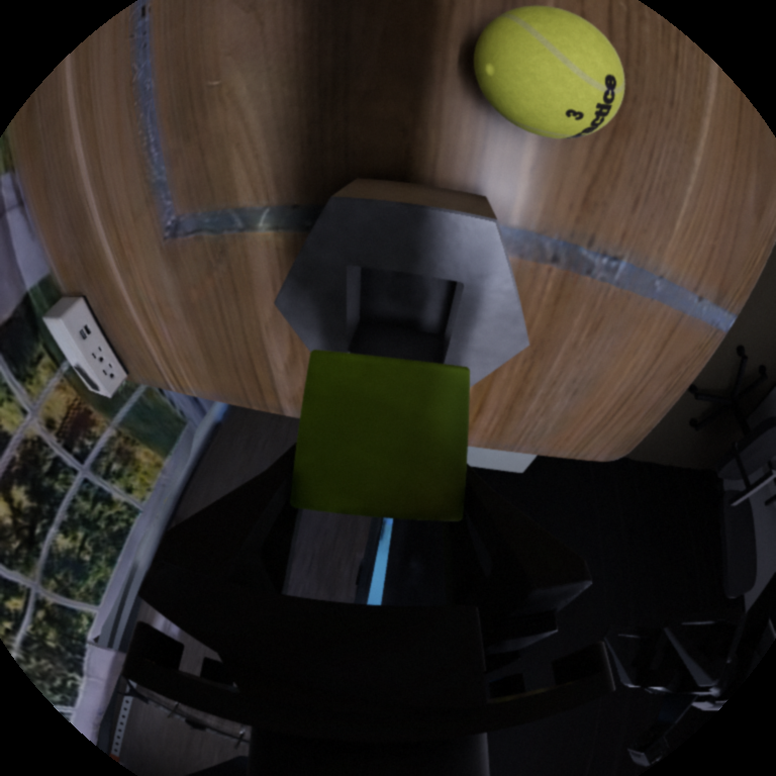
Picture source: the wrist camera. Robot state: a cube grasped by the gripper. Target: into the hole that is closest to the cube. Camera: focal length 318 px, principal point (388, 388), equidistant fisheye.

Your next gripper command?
Tilt the cube's back end 8° left and 26° toward the camera, pivoting on its leading end. Turn it 4° counterclockwise, as seen from its back end. Move the cube 1.0 mm away from the camera. Then slide it straight in.
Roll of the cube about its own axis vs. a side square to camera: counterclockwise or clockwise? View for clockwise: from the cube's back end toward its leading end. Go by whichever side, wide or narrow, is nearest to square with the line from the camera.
Clockwise
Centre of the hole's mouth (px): (399, 320)
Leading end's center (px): (385, 379)
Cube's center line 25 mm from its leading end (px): (380, 437)
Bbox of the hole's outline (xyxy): [346, 264, 464, 368]
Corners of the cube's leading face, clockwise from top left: (310, 347), (471, 365), (435, 400), (326, 389)
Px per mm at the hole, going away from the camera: 1.5
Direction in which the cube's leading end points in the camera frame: [0.09, -0.96, 0.26]
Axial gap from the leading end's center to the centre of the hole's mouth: 45.2 mm
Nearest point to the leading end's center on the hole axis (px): (384, 380)
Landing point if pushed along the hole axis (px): (400, 319)
